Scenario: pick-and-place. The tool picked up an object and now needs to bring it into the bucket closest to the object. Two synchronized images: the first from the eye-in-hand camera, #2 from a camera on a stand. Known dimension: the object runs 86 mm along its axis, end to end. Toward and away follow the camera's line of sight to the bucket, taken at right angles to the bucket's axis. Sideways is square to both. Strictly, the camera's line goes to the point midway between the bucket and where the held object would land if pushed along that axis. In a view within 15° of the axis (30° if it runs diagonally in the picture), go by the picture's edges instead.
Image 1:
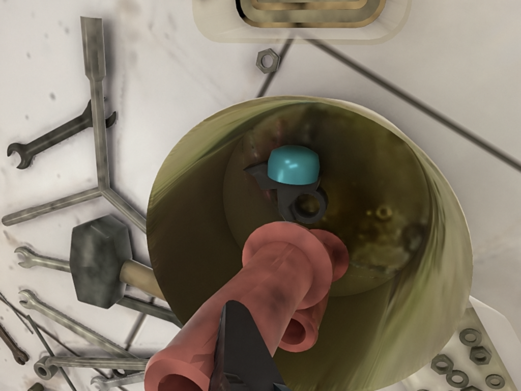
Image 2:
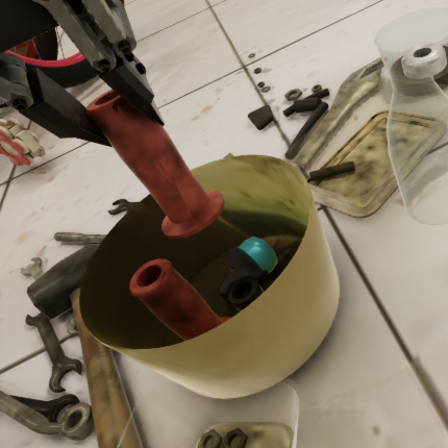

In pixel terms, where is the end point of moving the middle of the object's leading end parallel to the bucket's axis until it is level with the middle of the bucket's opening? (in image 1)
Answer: (294, 250)
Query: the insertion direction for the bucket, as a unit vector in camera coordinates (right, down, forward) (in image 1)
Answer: [0.31, -0.33, 0.89]
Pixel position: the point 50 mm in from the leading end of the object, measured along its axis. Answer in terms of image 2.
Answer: (149, 151)
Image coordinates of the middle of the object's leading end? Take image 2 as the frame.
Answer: (194, 215)
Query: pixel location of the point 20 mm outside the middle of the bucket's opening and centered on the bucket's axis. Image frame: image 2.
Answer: (178, 215)
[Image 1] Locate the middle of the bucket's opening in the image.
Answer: (289, 263)
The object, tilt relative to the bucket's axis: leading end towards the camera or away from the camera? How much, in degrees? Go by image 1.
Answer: Away, 1 degree
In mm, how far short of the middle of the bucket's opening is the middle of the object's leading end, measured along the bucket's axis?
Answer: 13.7 mm
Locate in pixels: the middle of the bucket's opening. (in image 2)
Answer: (195, 236)
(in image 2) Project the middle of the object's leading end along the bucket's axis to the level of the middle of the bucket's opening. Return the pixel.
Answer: (205, 229)
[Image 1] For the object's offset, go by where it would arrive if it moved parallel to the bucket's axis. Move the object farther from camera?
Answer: Yes
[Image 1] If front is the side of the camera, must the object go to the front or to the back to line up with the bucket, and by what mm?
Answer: To the back, 7.9 mm.
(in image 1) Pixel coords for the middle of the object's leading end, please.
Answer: (287, 264)
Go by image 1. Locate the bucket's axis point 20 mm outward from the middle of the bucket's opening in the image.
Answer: (278, 284)
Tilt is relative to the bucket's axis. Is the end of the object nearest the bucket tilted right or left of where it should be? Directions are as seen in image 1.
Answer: right
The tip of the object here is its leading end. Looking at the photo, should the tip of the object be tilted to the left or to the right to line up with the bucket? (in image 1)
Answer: To the left.
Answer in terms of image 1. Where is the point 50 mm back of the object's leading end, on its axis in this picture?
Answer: (241, 325)
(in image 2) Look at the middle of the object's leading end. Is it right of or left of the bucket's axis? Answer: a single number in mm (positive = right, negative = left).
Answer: 7.9
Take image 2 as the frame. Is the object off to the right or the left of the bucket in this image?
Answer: The right
